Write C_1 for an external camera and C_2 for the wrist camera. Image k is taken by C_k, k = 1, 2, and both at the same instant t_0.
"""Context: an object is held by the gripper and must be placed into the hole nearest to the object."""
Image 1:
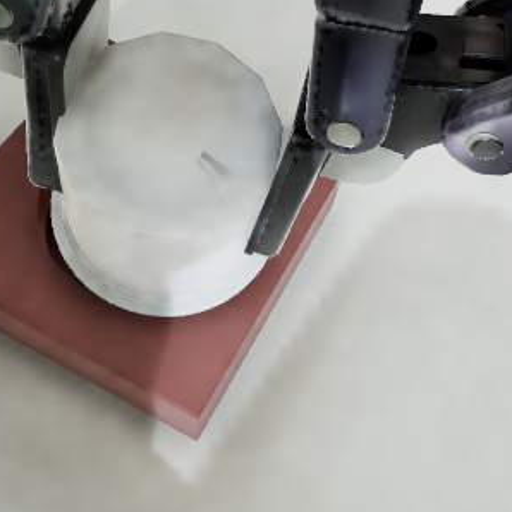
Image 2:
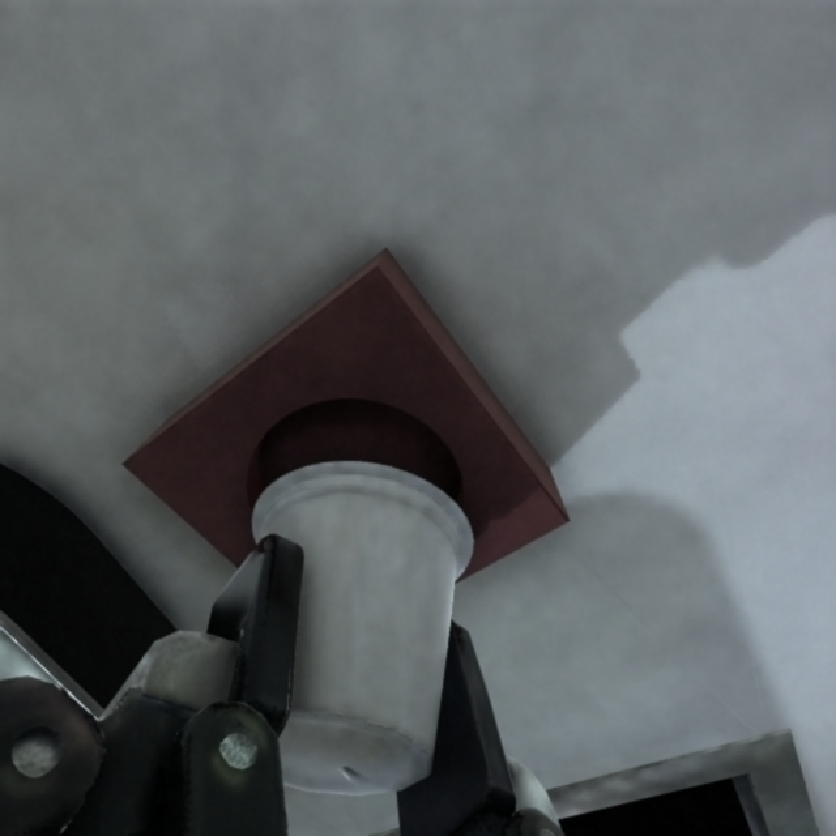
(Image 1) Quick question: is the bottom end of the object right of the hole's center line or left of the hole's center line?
right

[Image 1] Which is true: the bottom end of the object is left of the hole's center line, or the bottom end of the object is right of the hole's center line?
right

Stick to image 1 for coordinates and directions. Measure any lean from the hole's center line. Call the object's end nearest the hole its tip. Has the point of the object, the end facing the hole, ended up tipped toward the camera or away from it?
Away from it

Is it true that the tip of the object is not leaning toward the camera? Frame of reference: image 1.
Yes

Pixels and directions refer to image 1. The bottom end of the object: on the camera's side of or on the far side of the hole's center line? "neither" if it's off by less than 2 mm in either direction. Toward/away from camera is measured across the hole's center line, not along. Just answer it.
camera's side

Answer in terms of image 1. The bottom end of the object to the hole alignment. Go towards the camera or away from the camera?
away

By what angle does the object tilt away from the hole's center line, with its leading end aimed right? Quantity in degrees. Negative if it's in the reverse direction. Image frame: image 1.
-1.3

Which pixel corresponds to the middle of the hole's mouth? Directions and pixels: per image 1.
(151, 202)

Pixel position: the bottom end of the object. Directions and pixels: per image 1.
(169, 206)

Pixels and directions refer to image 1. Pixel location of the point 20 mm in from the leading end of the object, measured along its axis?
(170, 179)

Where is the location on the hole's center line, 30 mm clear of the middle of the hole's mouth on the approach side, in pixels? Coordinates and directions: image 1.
(143, 128)

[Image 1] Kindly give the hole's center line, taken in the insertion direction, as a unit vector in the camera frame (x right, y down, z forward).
[-0.15, 0.46, 0.87]

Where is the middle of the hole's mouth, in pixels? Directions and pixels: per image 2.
(355, 497)

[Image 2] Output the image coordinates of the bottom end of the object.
(363, 536)

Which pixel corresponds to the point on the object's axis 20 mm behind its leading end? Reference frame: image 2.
(349, 615)

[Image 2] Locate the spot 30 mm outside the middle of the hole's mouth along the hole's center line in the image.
(335, 587)

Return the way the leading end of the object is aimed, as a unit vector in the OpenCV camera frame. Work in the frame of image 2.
[0.07, -0.63, 0.77]

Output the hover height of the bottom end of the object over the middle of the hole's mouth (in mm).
7

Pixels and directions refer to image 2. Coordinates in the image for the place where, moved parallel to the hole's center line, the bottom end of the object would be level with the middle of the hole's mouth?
(366, 519)

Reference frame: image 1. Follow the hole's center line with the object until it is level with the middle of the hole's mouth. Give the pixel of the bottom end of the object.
(170, 220)

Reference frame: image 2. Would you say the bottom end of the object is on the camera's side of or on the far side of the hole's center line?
far side

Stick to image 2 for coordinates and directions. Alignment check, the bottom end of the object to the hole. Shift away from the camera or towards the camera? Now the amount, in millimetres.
6 mm towards

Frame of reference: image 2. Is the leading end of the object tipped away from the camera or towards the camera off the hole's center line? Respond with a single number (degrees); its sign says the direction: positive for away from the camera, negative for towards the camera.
-13.9

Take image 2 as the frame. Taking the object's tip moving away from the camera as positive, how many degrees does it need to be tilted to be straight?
13.9°
